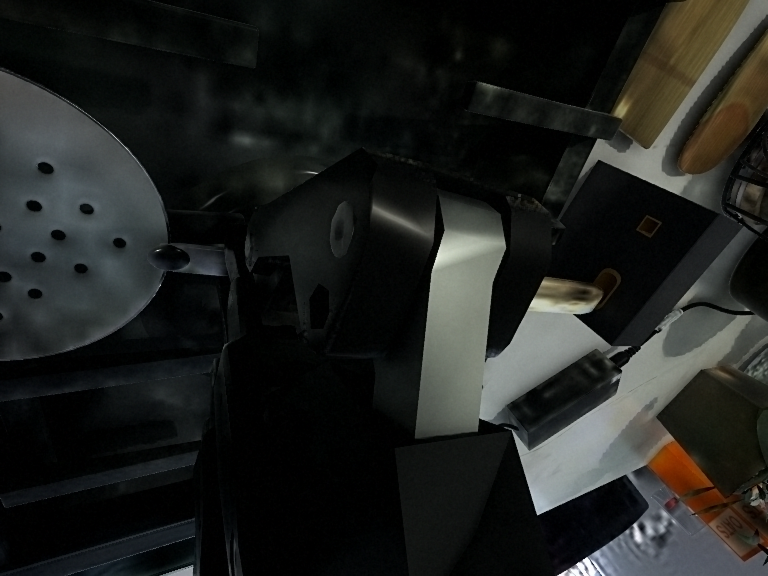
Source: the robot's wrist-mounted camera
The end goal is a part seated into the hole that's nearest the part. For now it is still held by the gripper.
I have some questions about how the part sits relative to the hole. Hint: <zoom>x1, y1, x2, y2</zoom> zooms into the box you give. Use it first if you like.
<zoom>540, 240, 640, 340</zoom>
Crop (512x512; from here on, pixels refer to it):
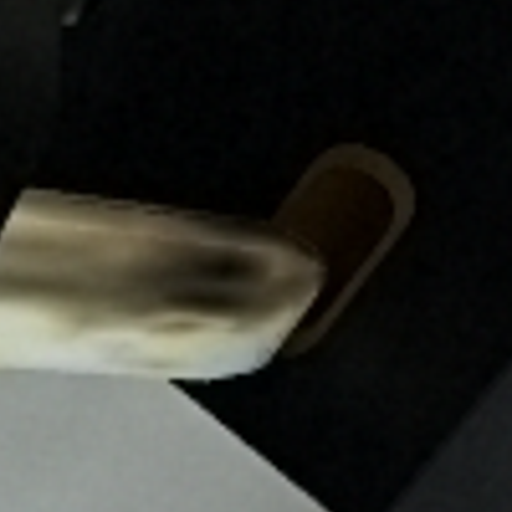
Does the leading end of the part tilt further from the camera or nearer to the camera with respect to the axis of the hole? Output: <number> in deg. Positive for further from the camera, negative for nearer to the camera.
-4.0
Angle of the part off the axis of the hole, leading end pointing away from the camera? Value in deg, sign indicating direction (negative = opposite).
-4.0
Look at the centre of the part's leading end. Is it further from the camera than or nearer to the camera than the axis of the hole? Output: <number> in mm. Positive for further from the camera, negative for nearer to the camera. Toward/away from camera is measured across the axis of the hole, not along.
+2.5
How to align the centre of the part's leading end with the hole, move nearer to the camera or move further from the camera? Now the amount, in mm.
2.5 mm nearer
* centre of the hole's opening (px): [315, 251]
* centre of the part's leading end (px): [279, 305]
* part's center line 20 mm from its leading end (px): [169, 293]
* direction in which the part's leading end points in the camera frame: [0.86, 0.08, 0.51]
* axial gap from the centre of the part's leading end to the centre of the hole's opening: 1.0 mm
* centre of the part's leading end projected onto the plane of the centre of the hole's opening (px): [284, 306]
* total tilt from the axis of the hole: 4.0 degrees
